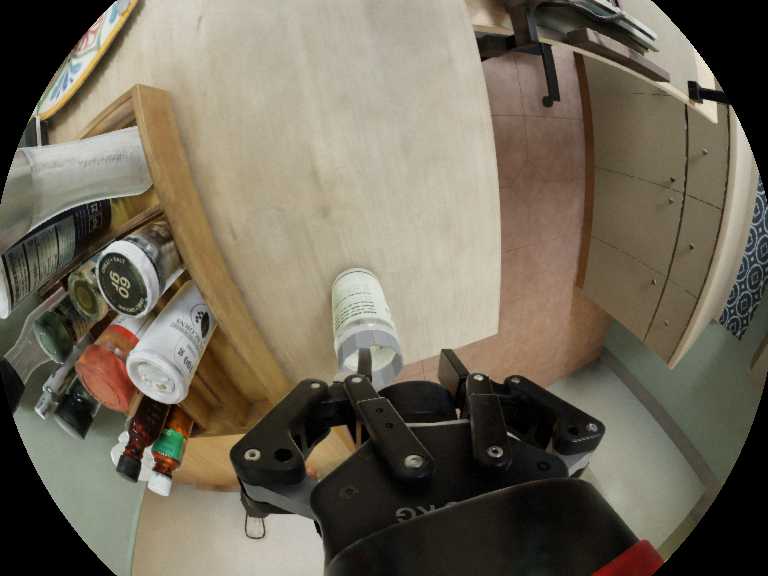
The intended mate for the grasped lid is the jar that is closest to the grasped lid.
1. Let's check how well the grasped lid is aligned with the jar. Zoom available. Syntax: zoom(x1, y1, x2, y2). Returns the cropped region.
zoom(300, 270, 490, 460)
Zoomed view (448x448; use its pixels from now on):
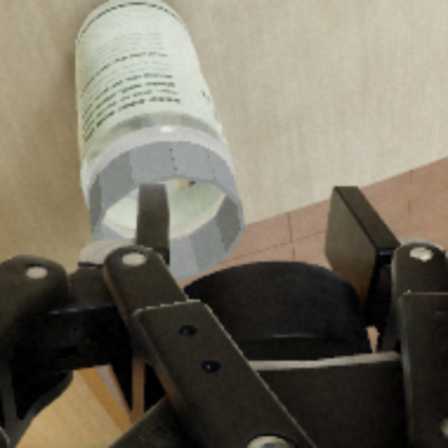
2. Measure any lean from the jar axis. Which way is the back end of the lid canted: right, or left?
It's canted left.
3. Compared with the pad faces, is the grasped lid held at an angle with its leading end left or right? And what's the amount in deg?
0°
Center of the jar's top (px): [170, 233]
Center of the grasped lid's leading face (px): [259, 324]
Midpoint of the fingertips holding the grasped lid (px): [246, 216]
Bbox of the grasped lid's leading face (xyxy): [156, 259, 359, 373]
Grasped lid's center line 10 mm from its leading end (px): [264, 359]
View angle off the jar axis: 47°
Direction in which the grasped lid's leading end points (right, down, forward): [-0.05, -0.51, 0.86]
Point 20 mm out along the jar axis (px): [183, 288]
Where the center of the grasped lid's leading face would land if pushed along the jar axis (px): [224, 220]
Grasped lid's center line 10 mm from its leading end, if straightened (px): [270, 357]
